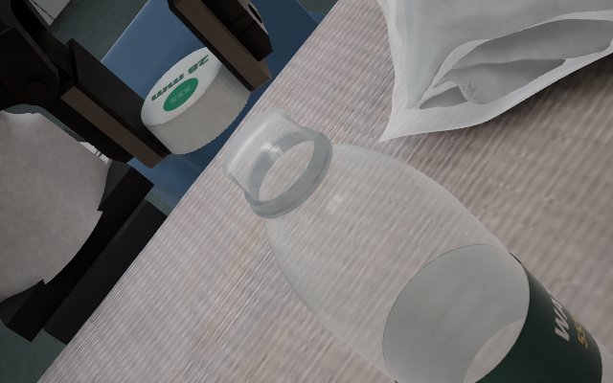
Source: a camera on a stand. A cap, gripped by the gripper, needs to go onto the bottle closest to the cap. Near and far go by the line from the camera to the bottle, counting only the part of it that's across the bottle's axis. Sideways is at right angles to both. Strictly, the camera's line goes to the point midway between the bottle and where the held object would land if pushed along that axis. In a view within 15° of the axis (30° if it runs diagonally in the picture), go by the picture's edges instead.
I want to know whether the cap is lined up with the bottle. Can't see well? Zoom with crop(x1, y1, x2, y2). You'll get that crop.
crop(140, 50, 330, 240)
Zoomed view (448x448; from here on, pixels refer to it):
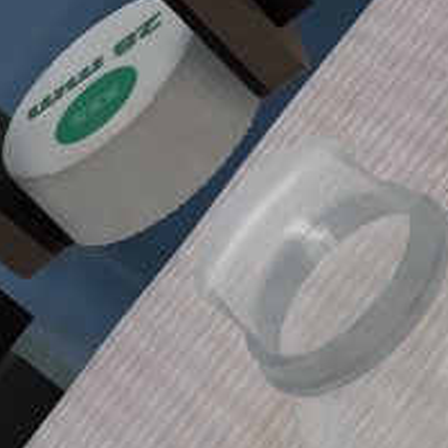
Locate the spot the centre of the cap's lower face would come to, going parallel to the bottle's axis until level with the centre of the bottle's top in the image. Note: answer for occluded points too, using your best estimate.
(257, 234)
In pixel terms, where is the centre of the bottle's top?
(270, 219)
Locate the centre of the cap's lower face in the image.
(164, 150)
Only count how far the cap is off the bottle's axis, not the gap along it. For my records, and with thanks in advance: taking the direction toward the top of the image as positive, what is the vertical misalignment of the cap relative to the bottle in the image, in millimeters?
-2 mm
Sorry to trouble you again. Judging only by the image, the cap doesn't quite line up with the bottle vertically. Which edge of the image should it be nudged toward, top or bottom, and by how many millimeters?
Top, 2 mm
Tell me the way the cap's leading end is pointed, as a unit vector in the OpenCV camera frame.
[0.59, 0.63, 0.51]
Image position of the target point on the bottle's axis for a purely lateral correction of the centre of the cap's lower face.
(177, 135)
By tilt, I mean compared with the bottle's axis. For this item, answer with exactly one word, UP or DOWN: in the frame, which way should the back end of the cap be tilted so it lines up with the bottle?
DOWN
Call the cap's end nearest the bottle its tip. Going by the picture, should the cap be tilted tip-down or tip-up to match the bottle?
tip-up
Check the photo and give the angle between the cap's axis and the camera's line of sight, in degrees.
67
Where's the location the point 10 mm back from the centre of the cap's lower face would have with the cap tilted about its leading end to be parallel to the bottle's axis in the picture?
(107, 99)
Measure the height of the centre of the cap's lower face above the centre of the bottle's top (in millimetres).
17
